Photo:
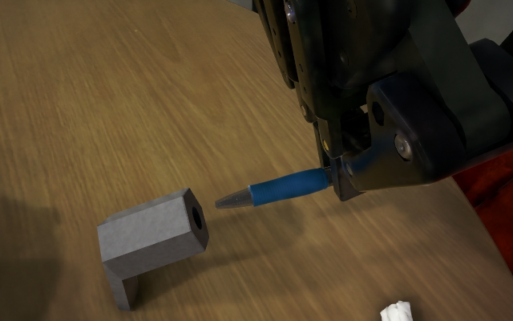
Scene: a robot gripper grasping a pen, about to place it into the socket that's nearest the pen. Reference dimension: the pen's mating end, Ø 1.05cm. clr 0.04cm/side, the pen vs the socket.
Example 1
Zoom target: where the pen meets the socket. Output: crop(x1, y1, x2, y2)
crop(150, 130, 320, 300)
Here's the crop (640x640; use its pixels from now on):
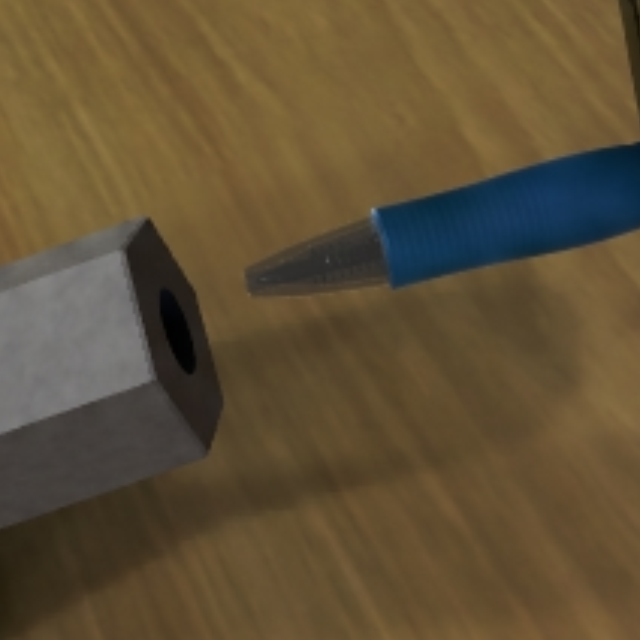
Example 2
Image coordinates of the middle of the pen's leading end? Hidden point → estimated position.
(245, 283)
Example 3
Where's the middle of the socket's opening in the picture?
(177, 331)
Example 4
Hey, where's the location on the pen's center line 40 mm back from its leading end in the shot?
(557, 207)
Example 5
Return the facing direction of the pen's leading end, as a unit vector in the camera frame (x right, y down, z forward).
[-0.96, 0.22, -0.19]
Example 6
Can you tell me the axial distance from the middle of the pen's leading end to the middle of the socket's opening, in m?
0.011 m
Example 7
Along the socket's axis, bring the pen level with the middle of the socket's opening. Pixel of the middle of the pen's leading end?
(162, 313)
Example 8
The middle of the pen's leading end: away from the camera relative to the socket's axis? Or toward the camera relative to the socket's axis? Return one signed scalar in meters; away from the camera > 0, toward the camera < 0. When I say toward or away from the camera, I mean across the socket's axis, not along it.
-0.004
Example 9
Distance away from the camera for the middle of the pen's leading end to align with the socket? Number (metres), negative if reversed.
0.004
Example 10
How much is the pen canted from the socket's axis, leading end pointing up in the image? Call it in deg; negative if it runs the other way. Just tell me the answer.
5.5
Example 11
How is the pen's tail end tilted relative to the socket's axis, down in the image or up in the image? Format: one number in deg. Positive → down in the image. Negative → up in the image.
5.5
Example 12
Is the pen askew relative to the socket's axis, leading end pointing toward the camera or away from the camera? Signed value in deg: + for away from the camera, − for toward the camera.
-14.1
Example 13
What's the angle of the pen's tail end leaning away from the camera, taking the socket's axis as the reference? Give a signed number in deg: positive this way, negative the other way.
14.1
